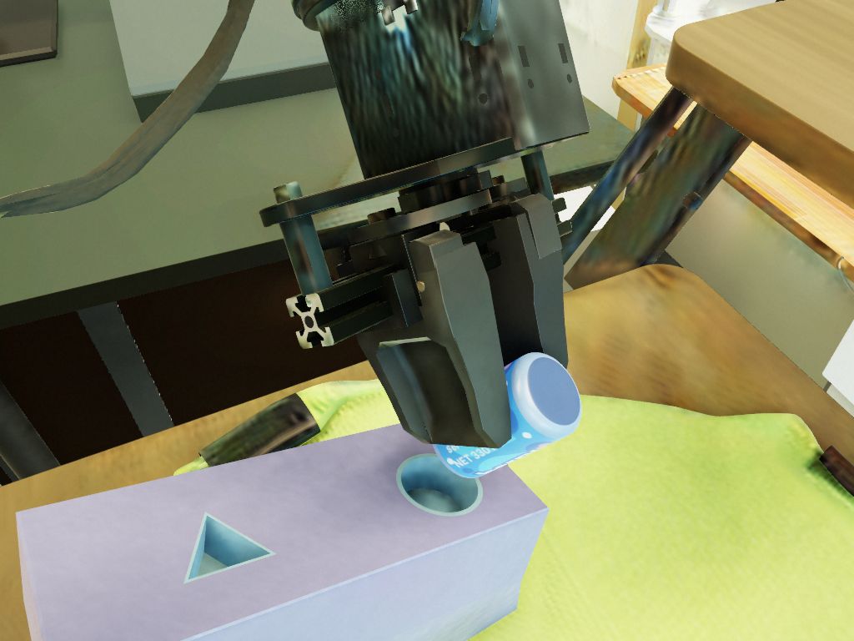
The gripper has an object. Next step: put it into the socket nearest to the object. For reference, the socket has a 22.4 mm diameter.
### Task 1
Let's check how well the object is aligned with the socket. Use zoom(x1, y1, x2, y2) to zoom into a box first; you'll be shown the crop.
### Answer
zoom(290, 260, 650, 620)
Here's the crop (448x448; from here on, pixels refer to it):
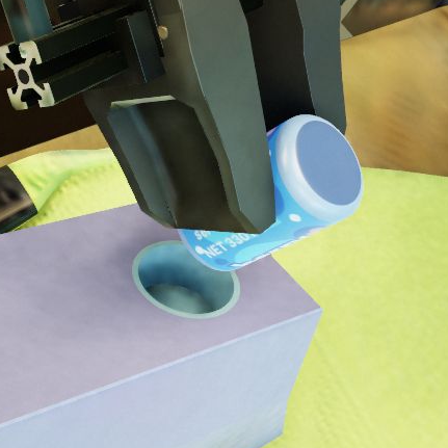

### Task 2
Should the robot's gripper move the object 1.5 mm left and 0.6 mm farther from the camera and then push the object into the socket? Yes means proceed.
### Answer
No. Tilt the object's rear end 29° left and 19° farther from the camera, pivoting on its leading end. Then make that move, and slide it straight in.

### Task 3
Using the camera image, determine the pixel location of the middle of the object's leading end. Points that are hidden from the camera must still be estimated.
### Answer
[208, 226]

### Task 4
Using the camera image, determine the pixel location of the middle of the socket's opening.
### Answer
[186, 277]

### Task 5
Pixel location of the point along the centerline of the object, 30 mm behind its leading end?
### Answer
[302, 175]

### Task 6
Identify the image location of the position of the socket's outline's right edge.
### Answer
[234, 292]

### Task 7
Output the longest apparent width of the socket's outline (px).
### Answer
99 px

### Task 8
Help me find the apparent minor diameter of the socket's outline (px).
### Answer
65 px

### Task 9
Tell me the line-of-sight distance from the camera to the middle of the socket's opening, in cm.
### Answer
20.5 cm

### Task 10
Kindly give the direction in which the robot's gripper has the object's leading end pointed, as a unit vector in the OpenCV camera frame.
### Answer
[-0.58, 0.45, 0.68]

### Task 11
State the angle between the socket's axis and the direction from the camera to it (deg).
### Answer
50°

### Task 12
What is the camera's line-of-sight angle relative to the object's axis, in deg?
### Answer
44°

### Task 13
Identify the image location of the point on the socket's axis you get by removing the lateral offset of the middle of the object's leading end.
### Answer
[202, 222]

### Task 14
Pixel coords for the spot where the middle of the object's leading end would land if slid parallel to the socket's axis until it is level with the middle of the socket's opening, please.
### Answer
[192, 281]

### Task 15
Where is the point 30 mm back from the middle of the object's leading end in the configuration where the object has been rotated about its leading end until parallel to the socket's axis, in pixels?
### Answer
[242, 110]
